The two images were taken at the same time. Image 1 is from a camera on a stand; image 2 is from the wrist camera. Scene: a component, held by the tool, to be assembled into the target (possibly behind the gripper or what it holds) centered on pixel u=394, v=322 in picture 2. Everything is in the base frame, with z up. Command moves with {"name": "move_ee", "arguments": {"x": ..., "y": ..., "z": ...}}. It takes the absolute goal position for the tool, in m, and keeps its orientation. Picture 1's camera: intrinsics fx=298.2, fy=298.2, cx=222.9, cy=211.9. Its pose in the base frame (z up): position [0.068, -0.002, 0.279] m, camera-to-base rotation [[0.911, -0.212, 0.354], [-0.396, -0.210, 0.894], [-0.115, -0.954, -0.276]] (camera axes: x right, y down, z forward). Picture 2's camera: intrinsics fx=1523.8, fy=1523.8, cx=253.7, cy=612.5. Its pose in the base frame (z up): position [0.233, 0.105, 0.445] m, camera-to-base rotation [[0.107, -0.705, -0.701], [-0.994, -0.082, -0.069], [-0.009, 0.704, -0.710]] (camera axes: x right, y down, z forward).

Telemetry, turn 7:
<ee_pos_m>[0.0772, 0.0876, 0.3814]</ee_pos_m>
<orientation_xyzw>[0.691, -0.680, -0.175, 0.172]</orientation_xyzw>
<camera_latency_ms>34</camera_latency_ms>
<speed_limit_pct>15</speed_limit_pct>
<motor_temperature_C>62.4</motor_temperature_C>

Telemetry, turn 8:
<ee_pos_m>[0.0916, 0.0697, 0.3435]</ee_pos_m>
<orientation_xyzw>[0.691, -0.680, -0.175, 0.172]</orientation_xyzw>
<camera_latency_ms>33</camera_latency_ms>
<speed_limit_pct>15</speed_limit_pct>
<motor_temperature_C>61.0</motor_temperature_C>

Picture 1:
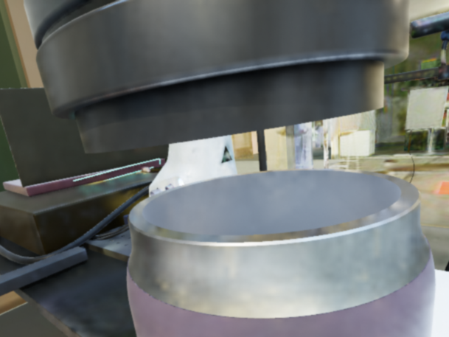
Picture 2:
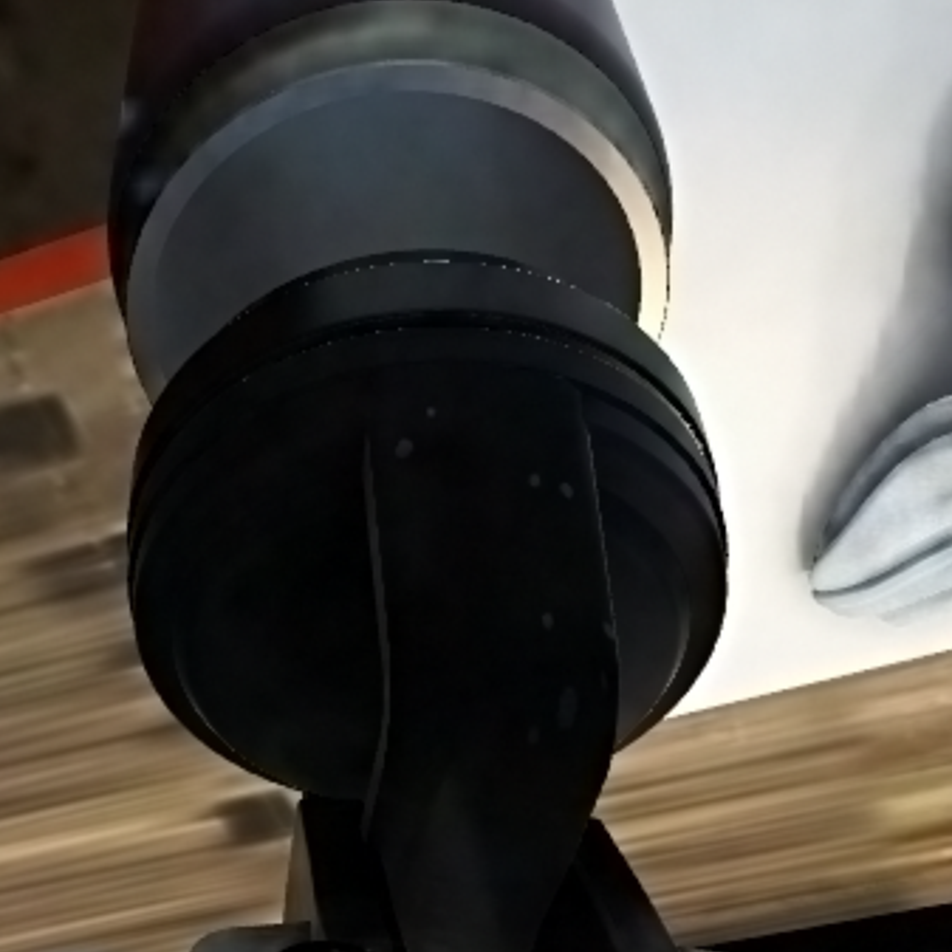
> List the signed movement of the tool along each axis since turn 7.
[0.0144, -0.0179, -0.0379]

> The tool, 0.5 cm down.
{"name": "move_ee", "arguments": {"x": 0.0916, "y": 0.0697, "z": 0.3385}}

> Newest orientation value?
[0.691, -0.680, -0.175, 0.172]
